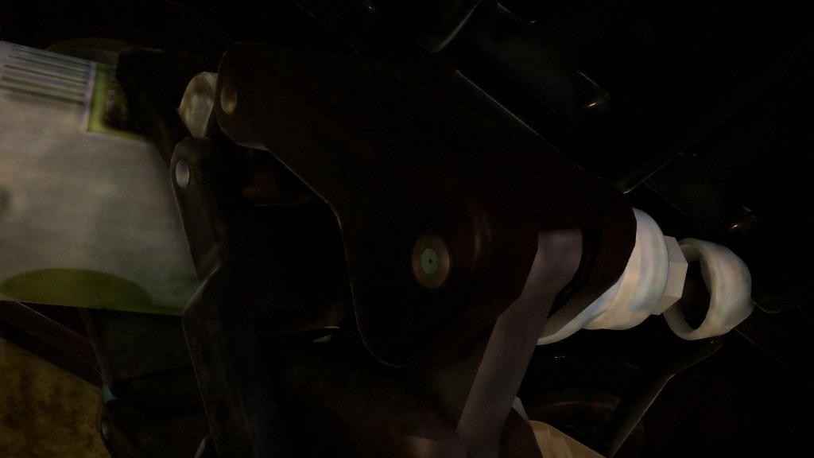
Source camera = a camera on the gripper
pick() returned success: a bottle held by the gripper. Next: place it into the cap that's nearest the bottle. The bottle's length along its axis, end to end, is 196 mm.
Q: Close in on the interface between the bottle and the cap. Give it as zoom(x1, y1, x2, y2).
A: zoom(530, 160, 750, 380)
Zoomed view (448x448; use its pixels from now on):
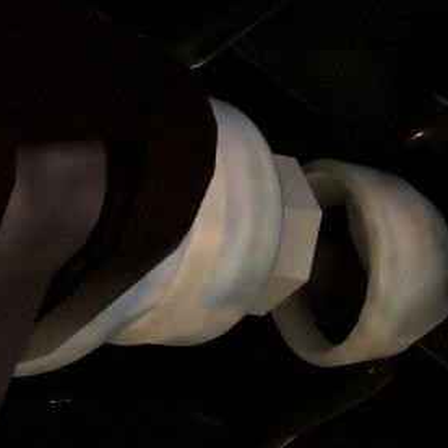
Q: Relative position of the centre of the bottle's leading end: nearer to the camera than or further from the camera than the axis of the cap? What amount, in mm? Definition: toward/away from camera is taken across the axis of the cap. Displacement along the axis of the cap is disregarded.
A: 3 mm further
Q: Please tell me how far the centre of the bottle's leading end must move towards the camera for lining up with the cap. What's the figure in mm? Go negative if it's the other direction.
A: 3
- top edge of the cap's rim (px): (316, 171)
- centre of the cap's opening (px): (315, 261)
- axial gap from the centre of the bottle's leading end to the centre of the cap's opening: 9 mm
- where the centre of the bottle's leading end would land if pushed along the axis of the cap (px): (306, 232)
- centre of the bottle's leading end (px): (255, 231)
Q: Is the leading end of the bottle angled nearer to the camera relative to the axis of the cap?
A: no
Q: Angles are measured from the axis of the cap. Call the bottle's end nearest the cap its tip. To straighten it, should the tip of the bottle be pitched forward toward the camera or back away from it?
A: The tip should be pitched forward toward the camera.
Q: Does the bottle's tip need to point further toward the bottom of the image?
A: No
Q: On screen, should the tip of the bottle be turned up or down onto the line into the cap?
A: up
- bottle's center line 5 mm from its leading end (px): (231, 227)
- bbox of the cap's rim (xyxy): [267, 171, 370, 351]
